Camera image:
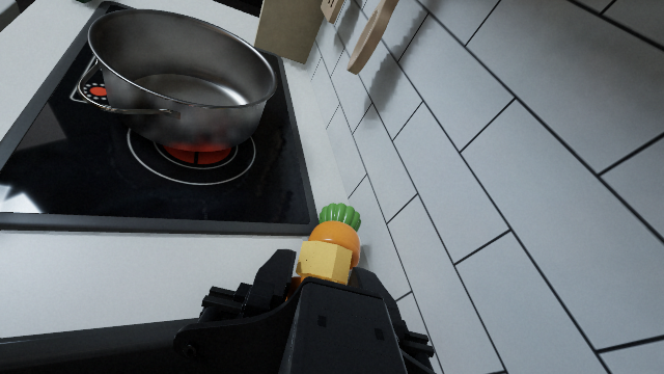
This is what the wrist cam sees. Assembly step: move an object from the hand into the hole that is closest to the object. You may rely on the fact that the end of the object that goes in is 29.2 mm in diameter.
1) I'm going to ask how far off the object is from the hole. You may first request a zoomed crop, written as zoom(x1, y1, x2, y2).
zoom(240, 170, 390, 320)
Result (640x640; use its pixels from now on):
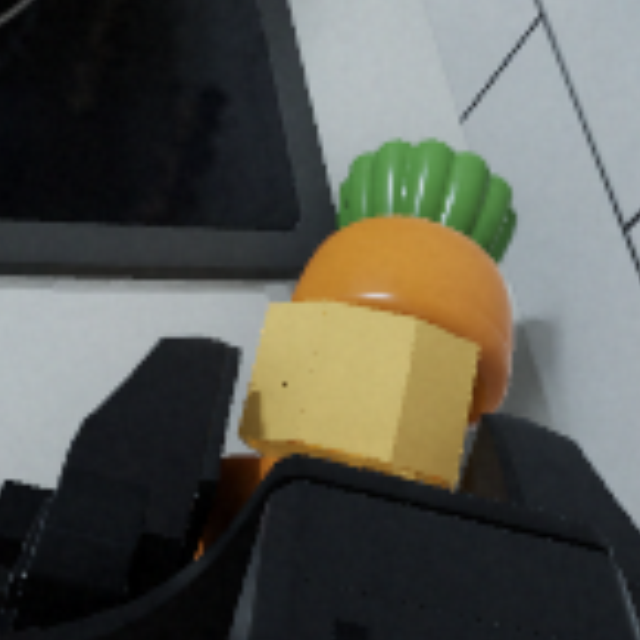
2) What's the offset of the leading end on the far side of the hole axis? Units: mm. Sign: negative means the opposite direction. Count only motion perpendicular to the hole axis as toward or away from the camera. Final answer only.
-20.9
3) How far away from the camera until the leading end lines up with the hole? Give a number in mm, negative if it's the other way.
20.9
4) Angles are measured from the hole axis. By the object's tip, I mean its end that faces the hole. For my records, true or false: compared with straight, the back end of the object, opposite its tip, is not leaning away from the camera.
False
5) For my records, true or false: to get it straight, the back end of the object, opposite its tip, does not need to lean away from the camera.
True
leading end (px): (374, 334)
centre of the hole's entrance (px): (388, 380)
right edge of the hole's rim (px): (485, 404)
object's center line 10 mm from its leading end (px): (359, 406)
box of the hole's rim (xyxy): [293, 321, 486, 434]
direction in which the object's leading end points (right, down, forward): [0.20, -0.89, 0.41]
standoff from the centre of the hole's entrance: 6.2 mm
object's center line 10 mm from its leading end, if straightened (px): (359, 396)
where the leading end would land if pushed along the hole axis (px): (383, 297)
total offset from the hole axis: 21.2 mm
